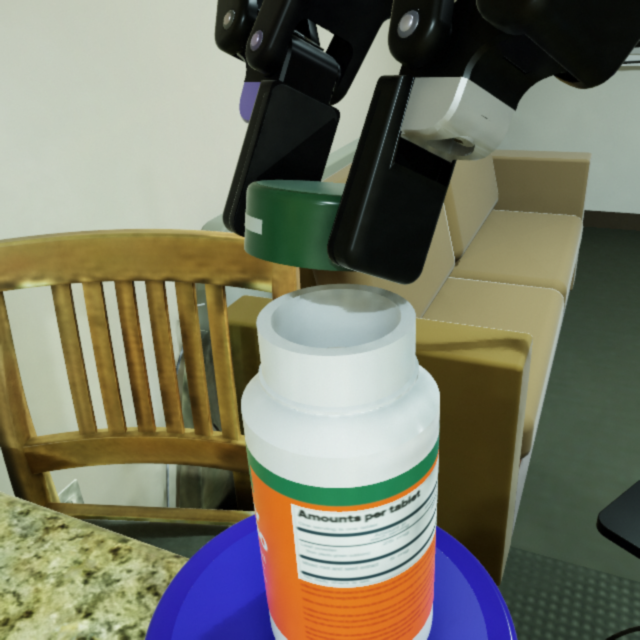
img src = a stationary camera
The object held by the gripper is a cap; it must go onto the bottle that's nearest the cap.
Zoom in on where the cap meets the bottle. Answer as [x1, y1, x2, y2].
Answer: [160, 130, 500, 470]
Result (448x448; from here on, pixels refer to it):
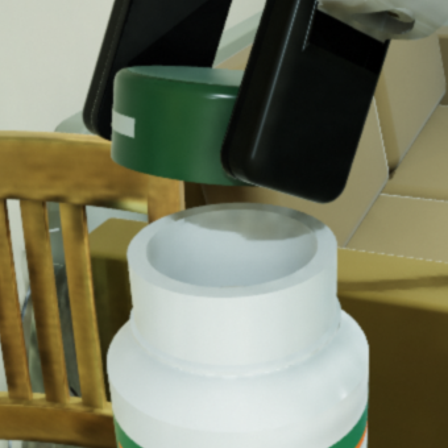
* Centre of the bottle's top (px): x=231, y=244
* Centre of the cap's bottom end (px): x=219, y=162
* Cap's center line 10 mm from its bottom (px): x=223, y=106
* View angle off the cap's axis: 80°
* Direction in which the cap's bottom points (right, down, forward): [-0.08, 0.96, 0.28]
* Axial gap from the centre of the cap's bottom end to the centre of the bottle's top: 14.1 mm
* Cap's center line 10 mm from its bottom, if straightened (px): x=216, y=108
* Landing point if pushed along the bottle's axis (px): x=223, y=233
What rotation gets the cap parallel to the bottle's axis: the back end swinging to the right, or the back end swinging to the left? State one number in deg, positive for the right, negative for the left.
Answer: -8
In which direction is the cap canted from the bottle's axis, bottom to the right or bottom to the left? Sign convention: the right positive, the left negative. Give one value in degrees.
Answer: -8
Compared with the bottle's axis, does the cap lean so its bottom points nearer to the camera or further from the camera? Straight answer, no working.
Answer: Nearer
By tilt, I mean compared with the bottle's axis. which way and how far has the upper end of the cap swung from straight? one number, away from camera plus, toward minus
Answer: +11°
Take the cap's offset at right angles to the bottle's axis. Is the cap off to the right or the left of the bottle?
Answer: It's off to the left.
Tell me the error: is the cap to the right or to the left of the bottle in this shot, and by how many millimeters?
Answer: To the left, 1.4 millimeters
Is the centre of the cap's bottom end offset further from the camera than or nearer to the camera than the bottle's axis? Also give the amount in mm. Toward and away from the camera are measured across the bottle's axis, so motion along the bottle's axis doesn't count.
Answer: 4.8 mm further
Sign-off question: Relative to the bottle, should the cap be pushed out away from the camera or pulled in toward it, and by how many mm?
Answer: In toward the camera, 4.8 mm
